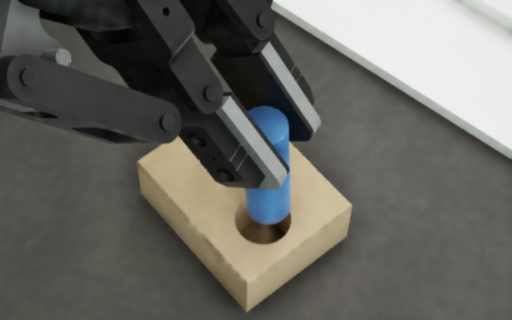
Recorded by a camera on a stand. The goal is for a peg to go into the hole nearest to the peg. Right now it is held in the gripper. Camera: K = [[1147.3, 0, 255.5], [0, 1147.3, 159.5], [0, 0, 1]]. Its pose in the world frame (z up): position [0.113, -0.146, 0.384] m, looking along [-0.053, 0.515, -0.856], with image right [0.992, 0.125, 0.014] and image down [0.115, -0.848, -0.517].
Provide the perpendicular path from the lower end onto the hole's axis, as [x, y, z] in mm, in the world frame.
[-1.5, -4.0, 0.0]
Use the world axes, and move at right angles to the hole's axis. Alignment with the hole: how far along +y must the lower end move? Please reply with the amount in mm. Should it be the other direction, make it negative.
-4
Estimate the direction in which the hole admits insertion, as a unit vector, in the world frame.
[0.00, 0.00, -1.00]
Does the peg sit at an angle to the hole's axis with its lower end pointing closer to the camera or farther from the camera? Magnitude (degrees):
2.2° closer
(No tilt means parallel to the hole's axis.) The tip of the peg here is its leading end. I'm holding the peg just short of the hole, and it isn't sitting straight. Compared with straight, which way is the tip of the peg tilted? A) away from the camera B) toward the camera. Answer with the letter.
B
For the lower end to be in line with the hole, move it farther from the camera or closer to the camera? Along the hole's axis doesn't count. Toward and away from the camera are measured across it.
Closer
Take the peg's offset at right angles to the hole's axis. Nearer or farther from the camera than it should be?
farther
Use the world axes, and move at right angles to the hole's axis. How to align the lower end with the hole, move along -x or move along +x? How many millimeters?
2 mm -x
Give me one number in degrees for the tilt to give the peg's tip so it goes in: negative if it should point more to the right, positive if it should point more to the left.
+3.4°
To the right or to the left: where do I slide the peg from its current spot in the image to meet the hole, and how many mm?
To the left, 2 mm
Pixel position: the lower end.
[268, 205]
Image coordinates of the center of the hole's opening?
[262, 218]
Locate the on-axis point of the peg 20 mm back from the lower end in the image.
[266, 175]
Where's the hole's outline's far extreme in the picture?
[264, 194]
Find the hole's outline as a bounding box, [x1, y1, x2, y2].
[234, 194, 291, 244]
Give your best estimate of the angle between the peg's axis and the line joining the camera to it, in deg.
31.2
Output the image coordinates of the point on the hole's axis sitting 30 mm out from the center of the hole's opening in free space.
[264, 176]
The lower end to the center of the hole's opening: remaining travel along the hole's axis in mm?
3 mm
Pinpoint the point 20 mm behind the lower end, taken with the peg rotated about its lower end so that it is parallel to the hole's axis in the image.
[270, 177]
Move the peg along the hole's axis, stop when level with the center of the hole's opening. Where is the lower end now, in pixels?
[268, 209]
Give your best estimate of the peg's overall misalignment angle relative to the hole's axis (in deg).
4.0
